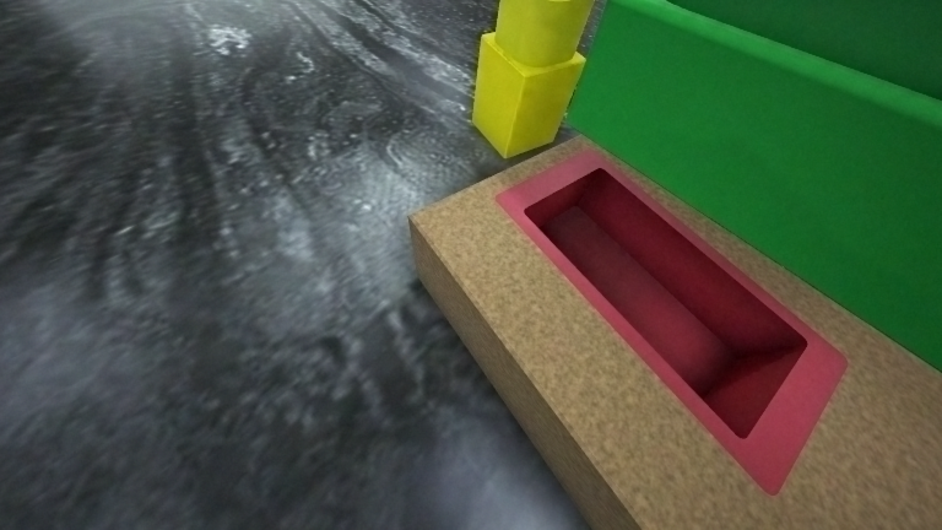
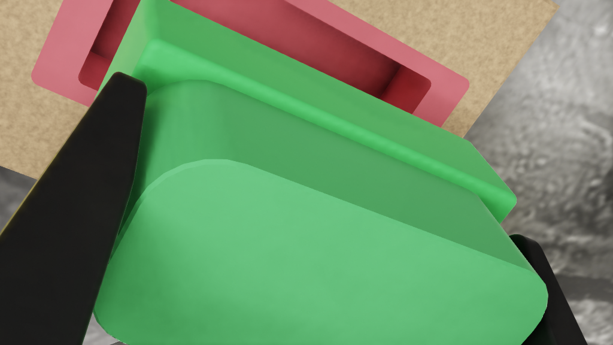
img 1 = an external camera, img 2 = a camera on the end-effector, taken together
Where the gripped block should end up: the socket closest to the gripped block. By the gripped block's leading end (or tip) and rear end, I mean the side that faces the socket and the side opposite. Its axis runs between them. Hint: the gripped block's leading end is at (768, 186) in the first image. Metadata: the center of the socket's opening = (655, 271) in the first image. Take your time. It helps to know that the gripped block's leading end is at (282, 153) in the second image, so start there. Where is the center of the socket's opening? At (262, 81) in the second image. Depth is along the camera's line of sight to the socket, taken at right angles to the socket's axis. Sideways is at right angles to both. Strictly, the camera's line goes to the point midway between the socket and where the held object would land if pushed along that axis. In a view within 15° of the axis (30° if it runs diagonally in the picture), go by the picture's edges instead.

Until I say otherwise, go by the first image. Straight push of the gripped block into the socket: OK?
No. Tilt the gripped block's rear end 5 degrees toward the bottom of the picture, pivoting on its leading end. Shift the gripped block 1 mm toward the bottom of the picture and 1 mm to the near side. Then slide it straight in.
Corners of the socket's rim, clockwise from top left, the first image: (521, 210), (601, 166), (809, 342), (743, 442)
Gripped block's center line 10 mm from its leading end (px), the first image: (839, 128)
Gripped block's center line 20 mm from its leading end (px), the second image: (309, 222)
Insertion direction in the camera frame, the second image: [-0.16, -0.50, 0.85]
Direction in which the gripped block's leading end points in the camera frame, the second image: [-0.23, -0.53, 0.82]
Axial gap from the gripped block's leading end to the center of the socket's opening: 28 mm
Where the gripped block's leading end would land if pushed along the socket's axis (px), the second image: (264, 88)
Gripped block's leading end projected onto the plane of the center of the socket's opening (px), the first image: (654, 266)

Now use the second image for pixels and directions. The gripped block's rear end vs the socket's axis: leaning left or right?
Right
